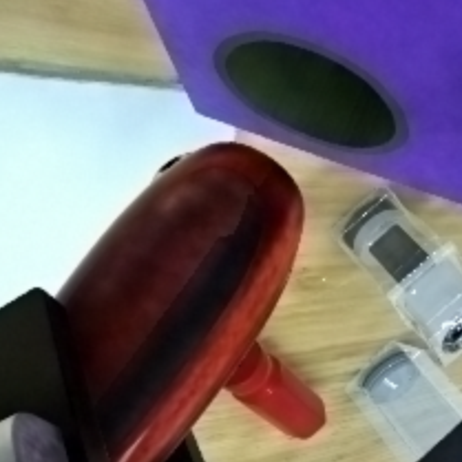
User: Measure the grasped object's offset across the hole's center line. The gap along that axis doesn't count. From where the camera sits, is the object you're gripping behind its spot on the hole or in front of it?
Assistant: Behind
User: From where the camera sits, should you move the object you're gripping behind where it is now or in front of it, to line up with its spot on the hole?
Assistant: In front
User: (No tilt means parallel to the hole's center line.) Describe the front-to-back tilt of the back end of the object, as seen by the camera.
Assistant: Leaning toward the camera
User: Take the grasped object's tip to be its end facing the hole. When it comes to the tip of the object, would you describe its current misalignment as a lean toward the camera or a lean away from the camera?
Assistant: Away
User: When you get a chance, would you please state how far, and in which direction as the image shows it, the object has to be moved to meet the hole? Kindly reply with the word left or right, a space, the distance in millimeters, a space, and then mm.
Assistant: right 1.9 mm
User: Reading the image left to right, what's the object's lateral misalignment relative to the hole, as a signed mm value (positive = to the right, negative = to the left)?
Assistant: -1.9 mm
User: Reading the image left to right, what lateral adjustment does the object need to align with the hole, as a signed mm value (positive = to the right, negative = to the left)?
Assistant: +1.9 mm
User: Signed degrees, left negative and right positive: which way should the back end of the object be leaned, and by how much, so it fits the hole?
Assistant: +9°
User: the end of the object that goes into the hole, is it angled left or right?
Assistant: right
